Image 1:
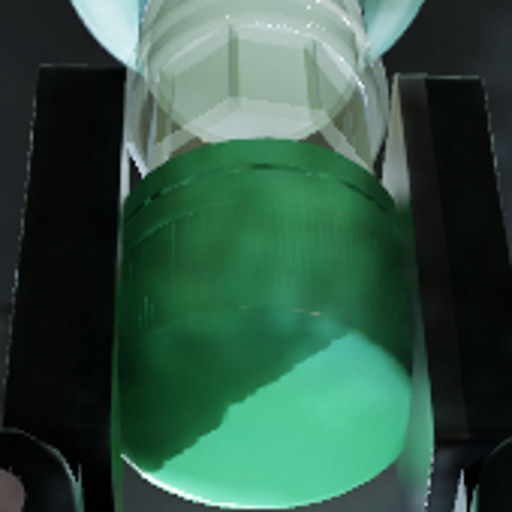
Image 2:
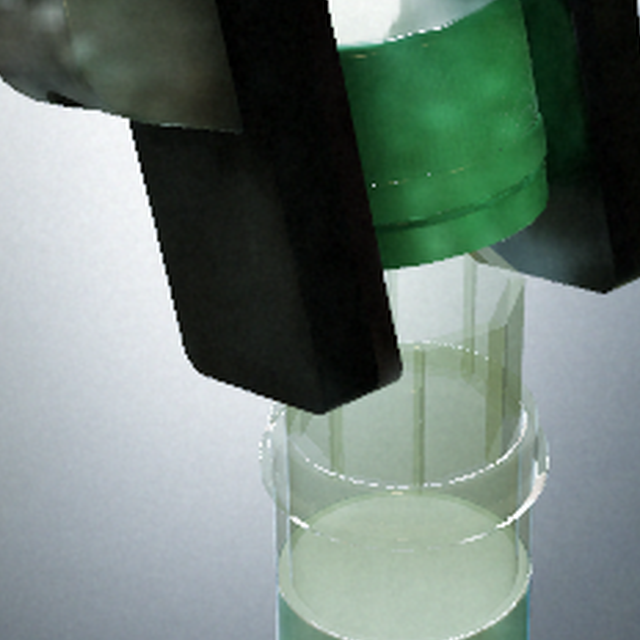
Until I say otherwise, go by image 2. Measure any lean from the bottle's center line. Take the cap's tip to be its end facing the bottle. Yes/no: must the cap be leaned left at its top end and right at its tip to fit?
no
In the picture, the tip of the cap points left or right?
right
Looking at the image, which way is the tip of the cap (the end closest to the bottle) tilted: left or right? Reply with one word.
right
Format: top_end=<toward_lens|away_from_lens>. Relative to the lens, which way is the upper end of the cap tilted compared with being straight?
top_end=away_from_lens
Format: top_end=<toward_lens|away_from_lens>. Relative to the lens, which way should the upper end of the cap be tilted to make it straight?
top_end=toward_lens
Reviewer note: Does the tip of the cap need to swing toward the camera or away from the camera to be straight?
The tip needs to swing 11° away from the camera.
